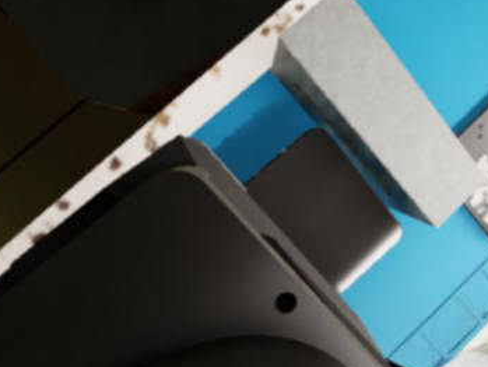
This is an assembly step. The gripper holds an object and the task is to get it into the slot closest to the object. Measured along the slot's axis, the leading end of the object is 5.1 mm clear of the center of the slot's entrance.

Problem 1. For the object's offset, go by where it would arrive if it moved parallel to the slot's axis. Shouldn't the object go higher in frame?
Yes
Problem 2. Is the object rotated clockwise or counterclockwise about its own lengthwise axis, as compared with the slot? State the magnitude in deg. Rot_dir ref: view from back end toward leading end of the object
0°
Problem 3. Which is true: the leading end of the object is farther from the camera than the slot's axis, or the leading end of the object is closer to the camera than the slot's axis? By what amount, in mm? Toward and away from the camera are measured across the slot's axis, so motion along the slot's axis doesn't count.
Can't tell exactly from this view: somewhere between 9.0 mm closer and 4.0 mm farther. A closer look or another angle would help.
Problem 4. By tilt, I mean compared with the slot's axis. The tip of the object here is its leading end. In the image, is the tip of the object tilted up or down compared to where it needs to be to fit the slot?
down
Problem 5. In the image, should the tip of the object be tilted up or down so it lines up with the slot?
up
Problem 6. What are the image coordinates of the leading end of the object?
[363, 179]
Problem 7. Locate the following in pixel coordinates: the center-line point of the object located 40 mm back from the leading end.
[299, 235]
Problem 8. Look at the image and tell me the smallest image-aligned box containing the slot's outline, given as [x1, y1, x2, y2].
[293, 81, 393, 197]
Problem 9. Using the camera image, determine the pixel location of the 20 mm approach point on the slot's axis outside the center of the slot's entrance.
[314, 171]
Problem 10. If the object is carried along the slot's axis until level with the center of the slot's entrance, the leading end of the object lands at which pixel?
[371, 172]
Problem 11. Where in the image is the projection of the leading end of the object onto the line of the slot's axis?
[337, 150]
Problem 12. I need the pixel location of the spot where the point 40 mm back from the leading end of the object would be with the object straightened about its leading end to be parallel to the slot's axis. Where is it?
[302, 238]
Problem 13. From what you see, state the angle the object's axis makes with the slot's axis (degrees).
2°
